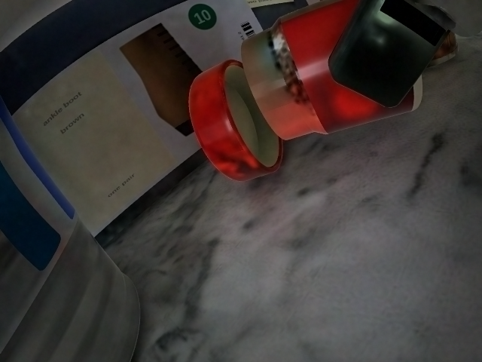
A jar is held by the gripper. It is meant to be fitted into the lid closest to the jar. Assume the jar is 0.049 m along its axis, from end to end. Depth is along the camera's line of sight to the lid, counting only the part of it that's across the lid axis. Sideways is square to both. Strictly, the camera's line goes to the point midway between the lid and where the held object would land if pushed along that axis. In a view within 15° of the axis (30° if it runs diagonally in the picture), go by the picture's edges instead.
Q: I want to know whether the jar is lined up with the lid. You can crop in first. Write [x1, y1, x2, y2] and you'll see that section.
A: [120, 0, 360, 240]
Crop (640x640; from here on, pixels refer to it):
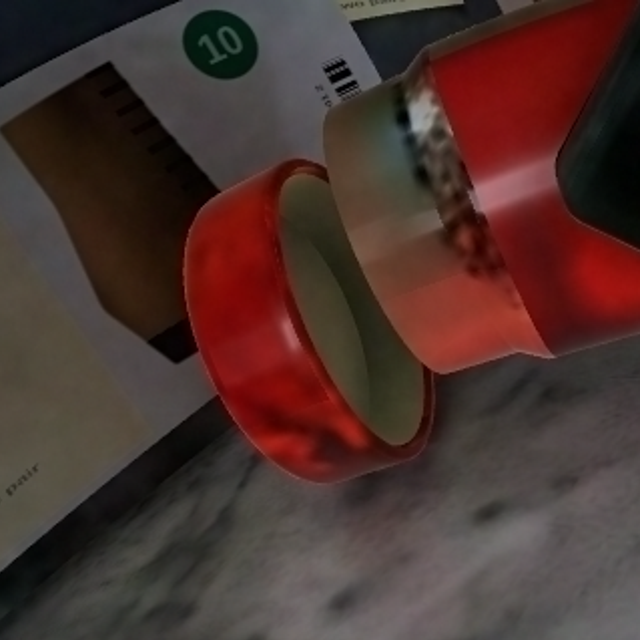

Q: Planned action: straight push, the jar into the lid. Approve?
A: Not yet. Shift the jar 6.8 mm toward the bottom of the picture and 6.2 mm to the near side. Then push it straight in.

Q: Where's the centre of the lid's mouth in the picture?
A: (366,303)

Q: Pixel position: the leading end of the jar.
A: (401,235)

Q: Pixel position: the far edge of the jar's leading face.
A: (434,227)

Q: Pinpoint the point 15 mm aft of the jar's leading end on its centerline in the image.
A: (501,197)

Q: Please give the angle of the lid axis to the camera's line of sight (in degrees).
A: 69 degrees

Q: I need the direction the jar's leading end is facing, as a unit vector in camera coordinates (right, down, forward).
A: [-0.84, 0.22, 0.49]

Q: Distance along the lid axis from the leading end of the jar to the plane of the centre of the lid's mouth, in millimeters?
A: 6.4 mm

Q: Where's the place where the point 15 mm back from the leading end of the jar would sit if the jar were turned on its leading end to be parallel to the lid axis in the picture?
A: (500,196)

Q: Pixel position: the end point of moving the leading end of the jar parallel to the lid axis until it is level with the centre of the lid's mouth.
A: (361,252)

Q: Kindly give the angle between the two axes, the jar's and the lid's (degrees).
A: 1 degree
